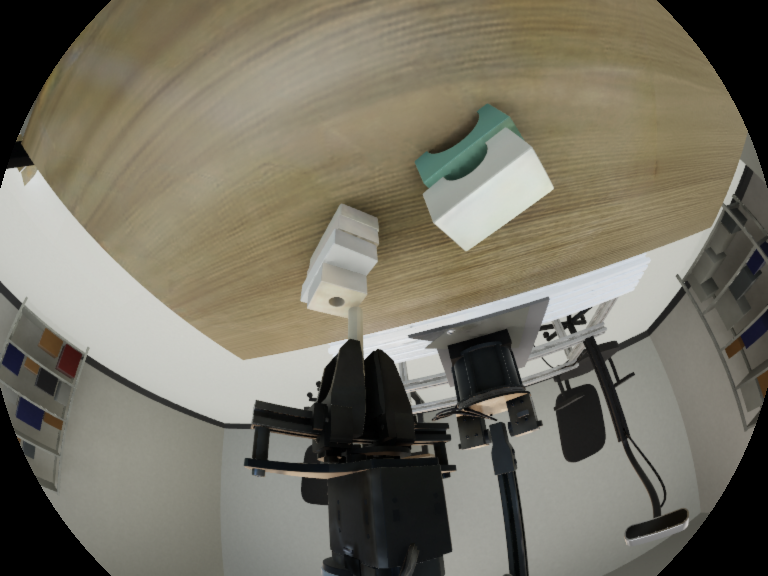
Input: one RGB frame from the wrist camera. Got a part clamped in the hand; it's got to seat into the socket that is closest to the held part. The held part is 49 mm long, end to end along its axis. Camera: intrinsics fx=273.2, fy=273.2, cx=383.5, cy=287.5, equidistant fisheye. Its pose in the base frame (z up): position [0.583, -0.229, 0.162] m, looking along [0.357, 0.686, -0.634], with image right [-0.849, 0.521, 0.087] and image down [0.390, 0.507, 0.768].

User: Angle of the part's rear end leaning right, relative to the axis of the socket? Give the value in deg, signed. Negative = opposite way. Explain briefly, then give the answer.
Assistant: Leading end at [355, 310]
20 mm back along its center line: [355, 337]
If it were straight, that would be at [356, 339]
The difference has a component of 0.8 px left
At about 1.74 px/mm, that's 0.8 / 1.74 = 0.5 mm
Its rear end leans asin(0.5 / 20) = 1° that way, so its leading end points right
Answer: -1
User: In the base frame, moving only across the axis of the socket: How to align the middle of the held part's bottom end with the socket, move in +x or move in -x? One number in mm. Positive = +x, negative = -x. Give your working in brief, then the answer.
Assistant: Move right ≈ -11.5 mm, along [-0.79, 0.61, 0.00]
Move away from the camera ≈ -3.8 mm, along [0.61, 0.79, 0.00]
x: -11.5 × -0.79 + -3.8 × 0.61 = 6.8 mm
Answer: 6.8
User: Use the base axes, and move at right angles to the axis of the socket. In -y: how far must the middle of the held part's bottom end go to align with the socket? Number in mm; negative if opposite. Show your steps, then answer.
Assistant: Move right ≈ -11.5 mm, along [-0.79, 0.61, 0.00]
Move away from the camera ≈ -3.8 mm, along [0.61, 0.79, 0.00]
y: -11.5 × 0.61 + -3.8 × 0.79 = -10.0 mm
Answer: 10.0
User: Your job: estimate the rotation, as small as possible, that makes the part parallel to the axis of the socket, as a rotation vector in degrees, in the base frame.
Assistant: [-4, 1, 0]
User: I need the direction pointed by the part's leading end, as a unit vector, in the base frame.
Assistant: [0.02, 0.07, -1.00]
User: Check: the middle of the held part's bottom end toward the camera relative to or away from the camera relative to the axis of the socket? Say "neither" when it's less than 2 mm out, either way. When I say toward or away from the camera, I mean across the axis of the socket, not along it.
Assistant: Away
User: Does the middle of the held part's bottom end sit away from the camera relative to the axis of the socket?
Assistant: Yes
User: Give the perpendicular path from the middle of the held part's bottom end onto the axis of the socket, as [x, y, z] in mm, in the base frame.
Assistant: [6.8, -10.0, 0.0]
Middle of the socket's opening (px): [336, 302]
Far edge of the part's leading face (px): [355, 315]
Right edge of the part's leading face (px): [362, 311]
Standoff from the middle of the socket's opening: 3.9 mm
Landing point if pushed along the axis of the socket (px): [355, 305]
